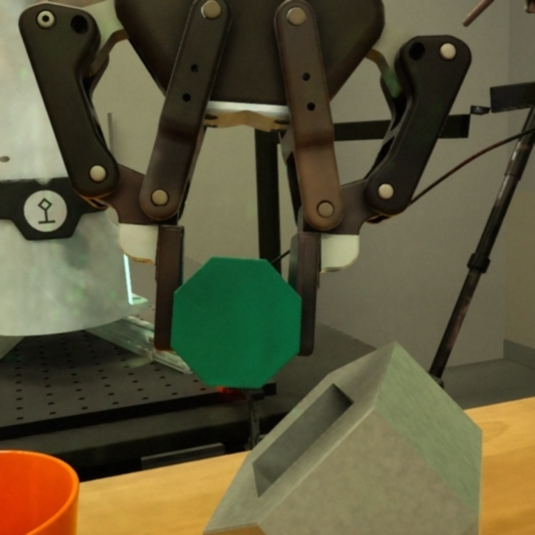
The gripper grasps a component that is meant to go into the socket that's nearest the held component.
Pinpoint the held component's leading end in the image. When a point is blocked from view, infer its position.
(273, 362)
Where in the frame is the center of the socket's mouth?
(299, 435)
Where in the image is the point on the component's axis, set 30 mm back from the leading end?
(209, 293)
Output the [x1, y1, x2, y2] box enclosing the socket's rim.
[252, 382, 355, 498]
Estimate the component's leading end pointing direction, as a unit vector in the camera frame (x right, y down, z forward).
[0.68, 0.74, 0.04]
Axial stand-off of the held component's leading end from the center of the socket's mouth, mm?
22.4 mm
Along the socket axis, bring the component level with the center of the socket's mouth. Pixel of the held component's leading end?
(323, 413)
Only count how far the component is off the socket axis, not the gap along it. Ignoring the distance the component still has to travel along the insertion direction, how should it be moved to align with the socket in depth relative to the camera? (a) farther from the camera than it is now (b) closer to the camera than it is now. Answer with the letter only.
a
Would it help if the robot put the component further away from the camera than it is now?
Yes
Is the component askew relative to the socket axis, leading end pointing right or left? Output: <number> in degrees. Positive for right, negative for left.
-1
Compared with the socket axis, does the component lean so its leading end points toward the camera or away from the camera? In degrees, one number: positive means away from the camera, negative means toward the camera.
+1
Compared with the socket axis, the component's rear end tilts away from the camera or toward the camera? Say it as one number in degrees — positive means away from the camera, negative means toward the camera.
-1
